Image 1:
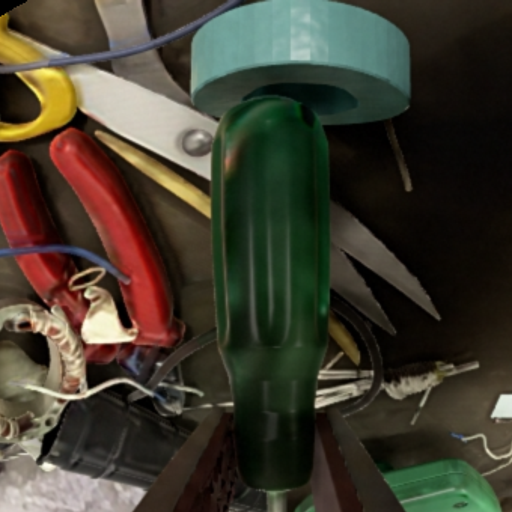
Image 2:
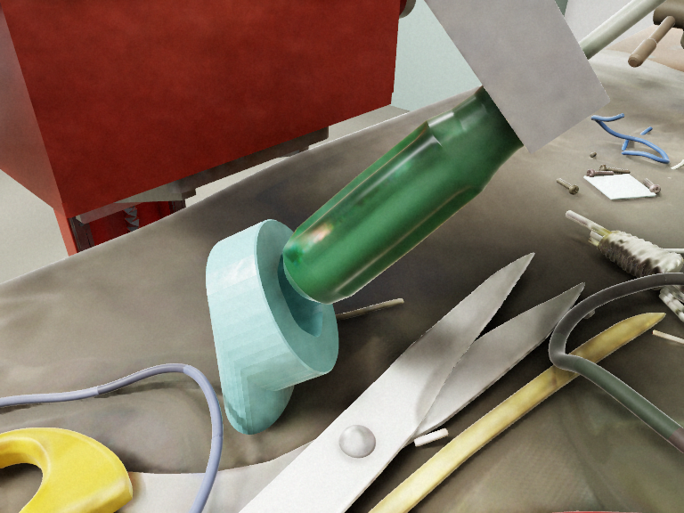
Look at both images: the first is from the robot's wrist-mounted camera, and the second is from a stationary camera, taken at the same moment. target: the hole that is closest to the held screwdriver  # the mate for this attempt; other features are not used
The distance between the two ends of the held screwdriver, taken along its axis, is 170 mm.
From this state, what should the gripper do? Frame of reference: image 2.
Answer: Swing the held screwdriver's tail end 15° down in the image and 8° away from the camera, pivoting on its leading end. Move the held screwdriver 4.1 mm down in the image and 11.6 mm away from the camera. Then guide it straight in.
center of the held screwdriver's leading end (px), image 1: (269, 107)
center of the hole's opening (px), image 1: (300, 101)
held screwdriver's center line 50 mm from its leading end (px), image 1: (271, 288)
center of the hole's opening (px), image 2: (301, 294)
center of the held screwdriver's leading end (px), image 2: (298, 282)
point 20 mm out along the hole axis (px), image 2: (352, 273)
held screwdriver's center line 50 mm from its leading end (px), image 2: (417, 185)
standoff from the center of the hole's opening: 5.3 mm
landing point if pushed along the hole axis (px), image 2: (285, 287)
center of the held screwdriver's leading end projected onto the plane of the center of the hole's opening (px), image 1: (270, 90)
